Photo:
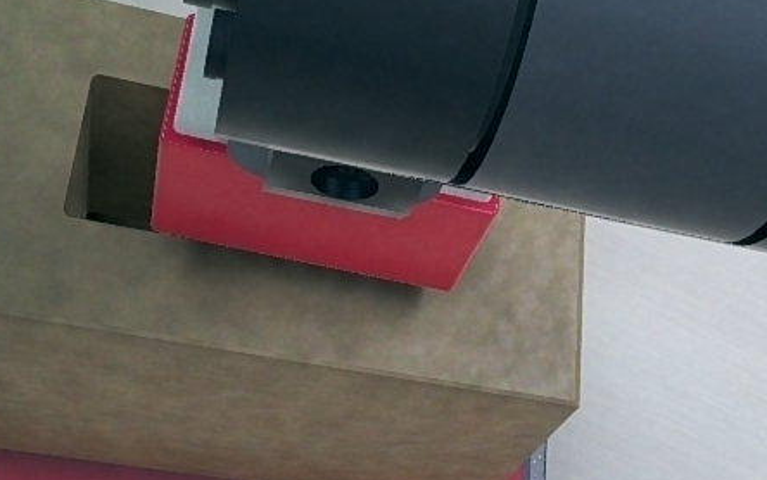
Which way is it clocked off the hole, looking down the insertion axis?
Clockwise
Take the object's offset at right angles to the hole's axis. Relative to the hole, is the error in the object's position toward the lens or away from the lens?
Toward the lens
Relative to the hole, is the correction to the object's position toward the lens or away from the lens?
Away from the lens
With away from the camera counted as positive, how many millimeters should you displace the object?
4.2 mm
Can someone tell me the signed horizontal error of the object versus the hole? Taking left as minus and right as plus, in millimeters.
+9.5 mm
